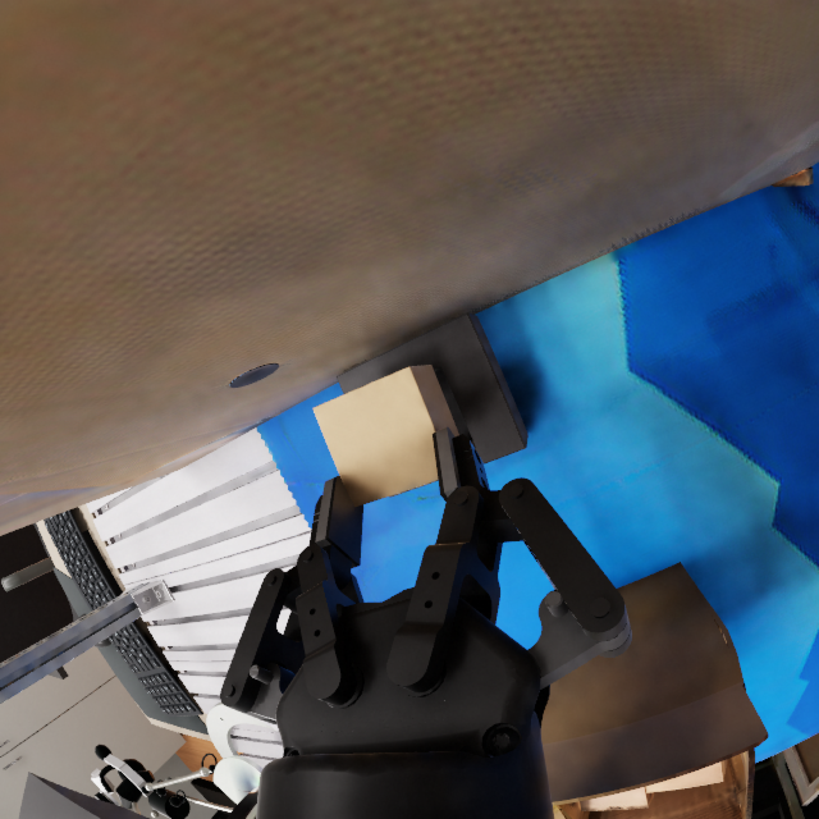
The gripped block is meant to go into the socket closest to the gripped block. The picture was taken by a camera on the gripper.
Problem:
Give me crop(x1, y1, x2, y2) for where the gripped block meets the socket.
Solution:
crop(290, 310, 490, 510)
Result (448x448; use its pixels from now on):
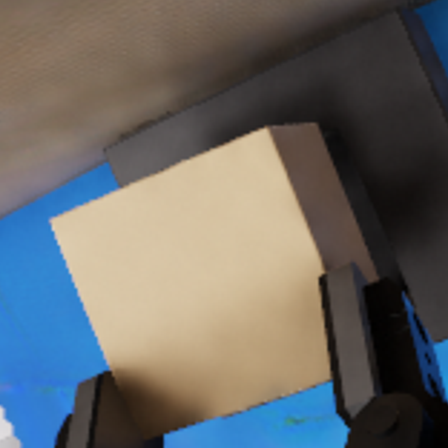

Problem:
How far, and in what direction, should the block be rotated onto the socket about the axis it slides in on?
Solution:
2 degrees counterclockwise

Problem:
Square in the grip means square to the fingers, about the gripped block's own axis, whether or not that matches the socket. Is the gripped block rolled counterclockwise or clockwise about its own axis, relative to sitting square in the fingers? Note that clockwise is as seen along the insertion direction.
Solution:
clockwise

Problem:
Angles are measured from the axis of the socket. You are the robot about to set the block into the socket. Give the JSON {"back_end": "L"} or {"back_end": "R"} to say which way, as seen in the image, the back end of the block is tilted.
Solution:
{"back_end": "R"}

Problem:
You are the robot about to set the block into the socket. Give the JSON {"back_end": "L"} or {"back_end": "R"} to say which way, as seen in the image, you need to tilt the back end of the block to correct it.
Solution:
{"back_end": "L"}

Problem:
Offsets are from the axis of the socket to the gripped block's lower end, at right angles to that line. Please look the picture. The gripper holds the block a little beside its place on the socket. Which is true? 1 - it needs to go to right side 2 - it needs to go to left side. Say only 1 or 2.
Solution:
1

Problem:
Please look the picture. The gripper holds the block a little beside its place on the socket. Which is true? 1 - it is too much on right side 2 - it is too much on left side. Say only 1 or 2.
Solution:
2

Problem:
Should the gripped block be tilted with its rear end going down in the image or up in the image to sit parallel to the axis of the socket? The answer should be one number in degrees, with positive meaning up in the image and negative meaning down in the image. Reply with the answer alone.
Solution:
-2

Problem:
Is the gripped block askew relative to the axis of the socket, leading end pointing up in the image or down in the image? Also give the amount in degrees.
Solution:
down, 2°

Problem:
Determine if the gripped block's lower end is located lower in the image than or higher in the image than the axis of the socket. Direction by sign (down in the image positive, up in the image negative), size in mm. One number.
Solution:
-3

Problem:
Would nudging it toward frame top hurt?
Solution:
Yes
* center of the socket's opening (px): (290, 253)
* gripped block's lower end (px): (261, 254)
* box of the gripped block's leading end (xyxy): [136, 121, 393, 378]
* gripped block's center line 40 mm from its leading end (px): (213, 284)
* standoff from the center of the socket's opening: 19 mm
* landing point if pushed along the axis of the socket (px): (283, 241)
